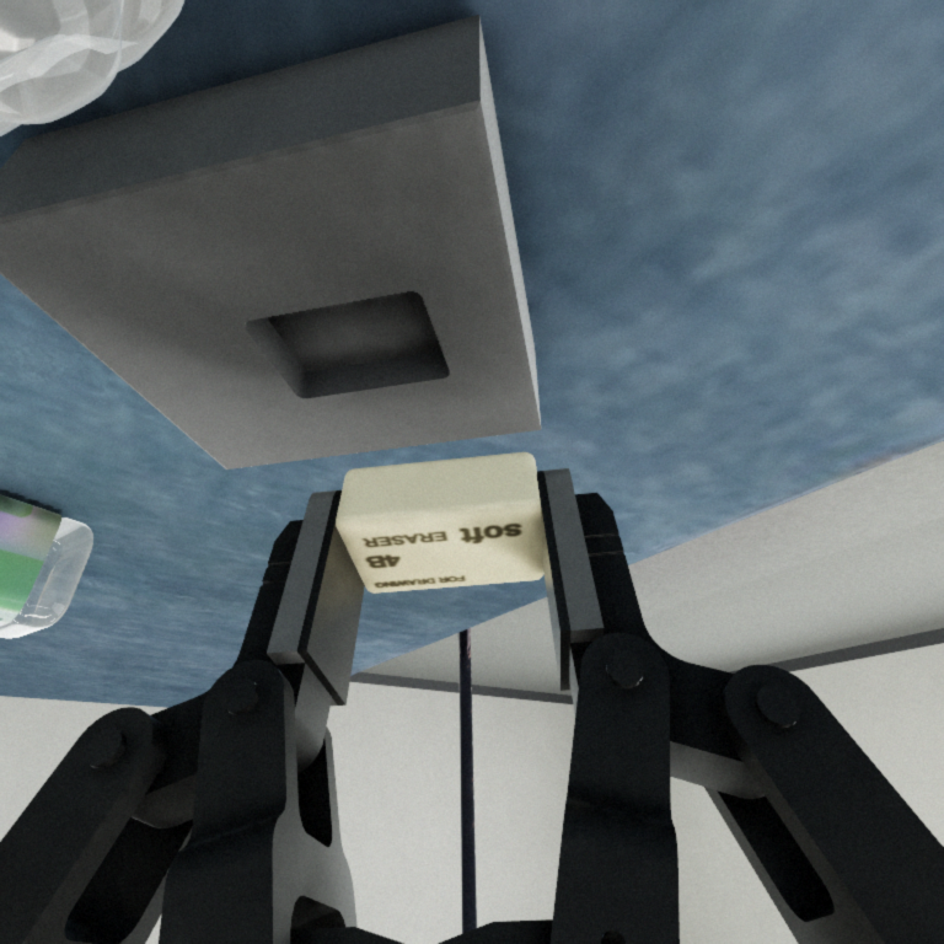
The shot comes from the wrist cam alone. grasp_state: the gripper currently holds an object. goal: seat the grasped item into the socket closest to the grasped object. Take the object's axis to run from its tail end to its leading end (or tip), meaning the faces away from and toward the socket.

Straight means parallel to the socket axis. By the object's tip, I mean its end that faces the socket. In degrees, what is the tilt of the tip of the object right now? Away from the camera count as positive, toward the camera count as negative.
+13°

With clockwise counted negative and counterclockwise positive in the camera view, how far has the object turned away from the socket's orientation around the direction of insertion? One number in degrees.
-5°

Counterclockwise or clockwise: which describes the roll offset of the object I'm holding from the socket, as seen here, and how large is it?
Clockwise, 5°.

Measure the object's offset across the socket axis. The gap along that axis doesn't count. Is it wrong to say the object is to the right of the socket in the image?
No

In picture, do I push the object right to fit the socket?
No

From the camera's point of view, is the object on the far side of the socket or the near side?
The far side
